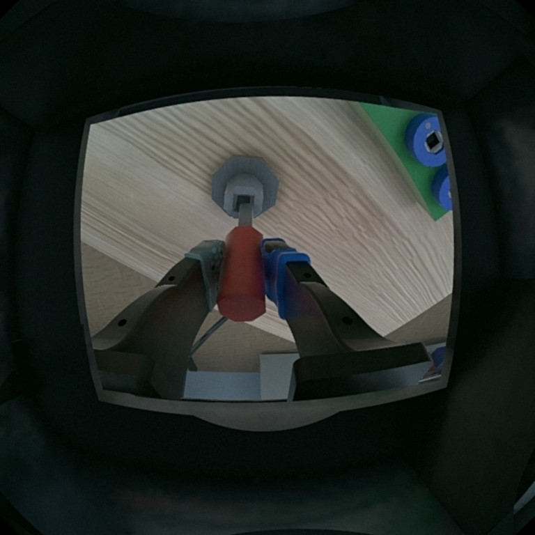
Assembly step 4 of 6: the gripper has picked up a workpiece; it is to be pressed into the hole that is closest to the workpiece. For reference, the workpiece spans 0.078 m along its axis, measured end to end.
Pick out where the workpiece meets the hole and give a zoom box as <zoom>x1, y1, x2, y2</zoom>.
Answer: <zoom>190, 170, 290, 270</zoom>
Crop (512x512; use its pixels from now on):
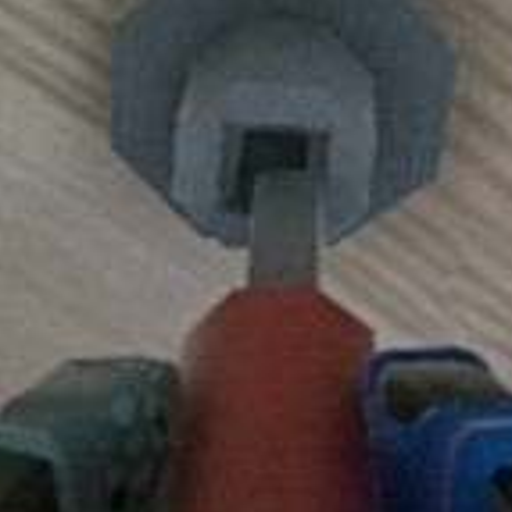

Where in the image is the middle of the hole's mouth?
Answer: (272, 171)

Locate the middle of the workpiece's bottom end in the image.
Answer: (291, 191)

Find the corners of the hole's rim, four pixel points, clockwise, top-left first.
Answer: (226, 124), (326, 132), (316, 217), (220, 209)

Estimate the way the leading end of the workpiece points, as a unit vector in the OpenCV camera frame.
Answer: [-0.04, -0.69, 0.73]

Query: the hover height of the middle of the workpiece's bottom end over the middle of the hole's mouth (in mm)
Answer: 2.0

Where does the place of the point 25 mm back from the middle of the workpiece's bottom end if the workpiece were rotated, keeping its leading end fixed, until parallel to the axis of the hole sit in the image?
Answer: (283, 307)

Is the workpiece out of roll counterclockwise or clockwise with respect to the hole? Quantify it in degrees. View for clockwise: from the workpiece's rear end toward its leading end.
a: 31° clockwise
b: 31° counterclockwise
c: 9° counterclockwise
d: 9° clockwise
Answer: c

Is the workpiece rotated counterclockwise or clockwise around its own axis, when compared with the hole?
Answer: counterclockwise

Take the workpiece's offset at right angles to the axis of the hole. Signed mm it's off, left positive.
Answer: -2.5 mm

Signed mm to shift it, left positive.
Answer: 2.5 mm

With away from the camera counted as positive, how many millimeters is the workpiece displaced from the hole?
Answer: 1.5 mm

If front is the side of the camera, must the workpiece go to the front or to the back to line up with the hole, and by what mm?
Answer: To the front, 1.5 mm.

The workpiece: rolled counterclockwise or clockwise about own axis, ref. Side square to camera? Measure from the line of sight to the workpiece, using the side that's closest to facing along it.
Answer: counterclockwise
